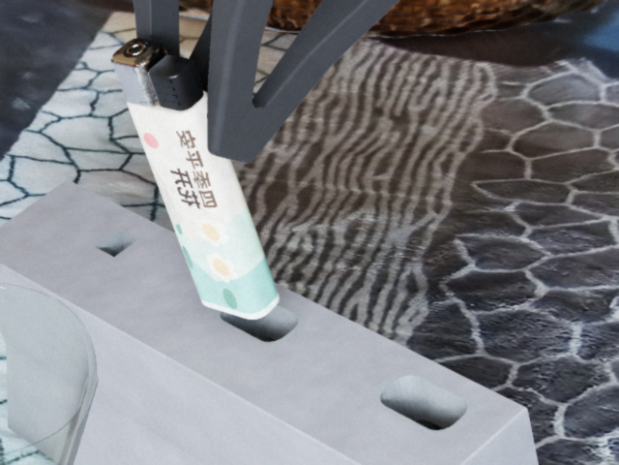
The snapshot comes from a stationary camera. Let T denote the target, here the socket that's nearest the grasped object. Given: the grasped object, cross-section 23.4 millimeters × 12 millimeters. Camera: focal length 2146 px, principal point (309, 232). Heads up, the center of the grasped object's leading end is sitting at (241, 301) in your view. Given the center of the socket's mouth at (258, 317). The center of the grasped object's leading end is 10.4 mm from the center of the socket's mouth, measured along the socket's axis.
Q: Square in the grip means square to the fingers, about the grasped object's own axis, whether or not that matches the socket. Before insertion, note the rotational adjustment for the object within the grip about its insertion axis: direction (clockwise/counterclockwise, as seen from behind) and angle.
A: Clockwise, 7°
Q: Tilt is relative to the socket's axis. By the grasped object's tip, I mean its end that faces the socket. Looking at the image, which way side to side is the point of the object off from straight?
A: Right
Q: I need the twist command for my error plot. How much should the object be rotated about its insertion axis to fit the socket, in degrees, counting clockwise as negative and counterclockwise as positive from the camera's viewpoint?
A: -7°
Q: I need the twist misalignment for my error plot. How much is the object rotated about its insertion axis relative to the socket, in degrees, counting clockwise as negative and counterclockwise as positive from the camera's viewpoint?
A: 7°
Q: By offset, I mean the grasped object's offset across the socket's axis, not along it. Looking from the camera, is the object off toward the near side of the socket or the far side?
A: Near side
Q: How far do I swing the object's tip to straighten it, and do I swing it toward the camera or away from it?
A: 2°, away from the camera
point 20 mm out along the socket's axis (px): (242, 261)
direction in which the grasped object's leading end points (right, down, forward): [0.26, 0.78, 0.56]
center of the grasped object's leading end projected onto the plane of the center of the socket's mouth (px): (249, 330)
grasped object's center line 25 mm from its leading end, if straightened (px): (220, 229)
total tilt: 4 deg
